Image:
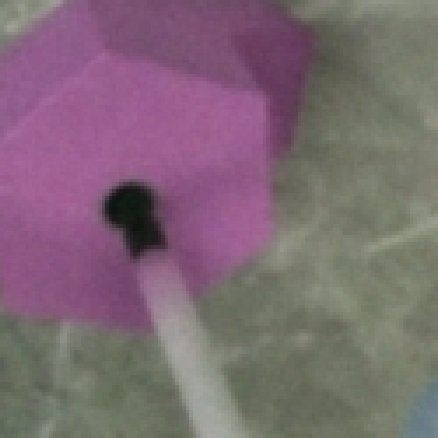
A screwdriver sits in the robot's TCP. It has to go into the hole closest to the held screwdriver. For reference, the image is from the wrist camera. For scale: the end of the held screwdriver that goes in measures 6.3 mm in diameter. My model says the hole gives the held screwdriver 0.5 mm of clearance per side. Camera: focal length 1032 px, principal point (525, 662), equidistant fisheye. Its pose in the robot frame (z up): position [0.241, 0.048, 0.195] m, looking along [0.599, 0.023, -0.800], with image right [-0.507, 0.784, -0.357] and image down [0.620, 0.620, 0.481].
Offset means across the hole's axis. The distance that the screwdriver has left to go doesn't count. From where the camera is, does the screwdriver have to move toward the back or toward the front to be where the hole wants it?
front
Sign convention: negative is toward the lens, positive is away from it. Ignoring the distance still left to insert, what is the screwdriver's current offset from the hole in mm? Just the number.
2.0
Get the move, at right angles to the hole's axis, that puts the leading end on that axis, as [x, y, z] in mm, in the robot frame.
[-1.3, -0.8, 1.2]
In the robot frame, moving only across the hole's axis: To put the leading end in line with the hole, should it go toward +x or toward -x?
-x
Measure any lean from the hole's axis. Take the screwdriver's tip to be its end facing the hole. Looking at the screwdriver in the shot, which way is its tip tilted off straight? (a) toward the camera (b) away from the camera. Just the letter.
a
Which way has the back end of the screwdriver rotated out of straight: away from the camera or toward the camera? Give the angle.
Away from the camera, 5°
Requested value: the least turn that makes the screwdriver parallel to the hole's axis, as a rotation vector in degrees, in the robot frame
[4, -2, 3]
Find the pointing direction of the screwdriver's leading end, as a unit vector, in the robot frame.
[-0.07, -0.85, -0.52]
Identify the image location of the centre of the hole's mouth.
(129, 205)
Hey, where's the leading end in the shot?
(135, 215)
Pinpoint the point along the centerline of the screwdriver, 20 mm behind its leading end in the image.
(168, 299)
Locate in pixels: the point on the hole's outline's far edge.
(136, 225)
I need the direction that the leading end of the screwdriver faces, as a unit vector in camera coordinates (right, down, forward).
[-0.45, -0.82, 0.35]
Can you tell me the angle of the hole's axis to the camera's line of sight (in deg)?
32
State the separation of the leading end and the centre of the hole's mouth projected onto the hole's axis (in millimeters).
0.1
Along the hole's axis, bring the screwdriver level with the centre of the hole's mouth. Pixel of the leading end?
(135, 215)
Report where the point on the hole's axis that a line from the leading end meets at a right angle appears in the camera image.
(129, 206)
